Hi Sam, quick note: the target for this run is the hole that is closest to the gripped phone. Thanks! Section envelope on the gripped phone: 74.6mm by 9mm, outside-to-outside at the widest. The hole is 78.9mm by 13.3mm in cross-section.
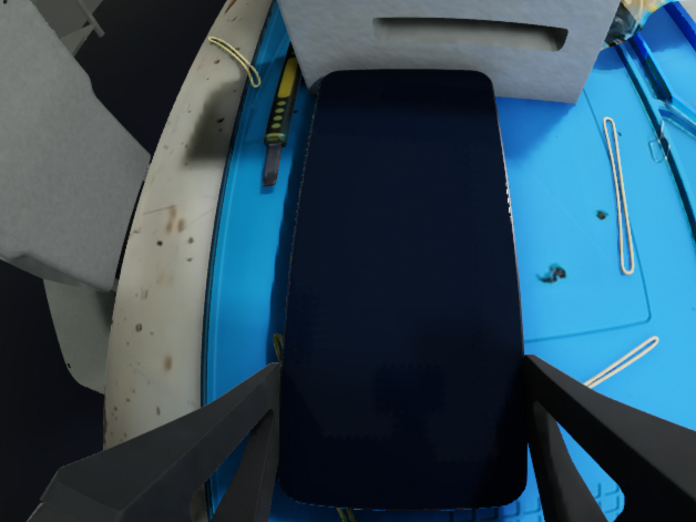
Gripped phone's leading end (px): (406, 74)
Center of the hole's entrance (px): (471, 32)
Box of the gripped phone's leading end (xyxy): [330, 67, 480, 82]
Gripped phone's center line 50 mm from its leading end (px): (404, 168)
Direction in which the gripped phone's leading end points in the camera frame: [0.00, -0.91, 0.42]
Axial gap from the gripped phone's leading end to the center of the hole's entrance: 2.6 mm
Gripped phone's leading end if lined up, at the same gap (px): (471, 36)
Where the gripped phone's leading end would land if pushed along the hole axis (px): (406, 70)
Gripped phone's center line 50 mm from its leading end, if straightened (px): (397, 169)
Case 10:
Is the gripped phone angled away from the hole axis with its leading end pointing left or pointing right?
Left
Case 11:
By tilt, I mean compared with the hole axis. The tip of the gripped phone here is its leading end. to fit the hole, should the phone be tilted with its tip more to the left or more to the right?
right
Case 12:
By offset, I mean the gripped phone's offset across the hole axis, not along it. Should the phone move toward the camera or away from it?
toward
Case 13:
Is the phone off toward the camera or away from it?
away
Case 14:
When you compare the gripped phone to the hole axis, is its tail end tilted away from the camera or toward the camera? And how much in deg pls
Toward, 0.7°
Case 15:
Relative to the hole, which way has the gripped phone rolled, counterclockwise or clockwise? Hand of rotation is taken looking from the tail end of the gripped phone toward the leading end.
Clockwise
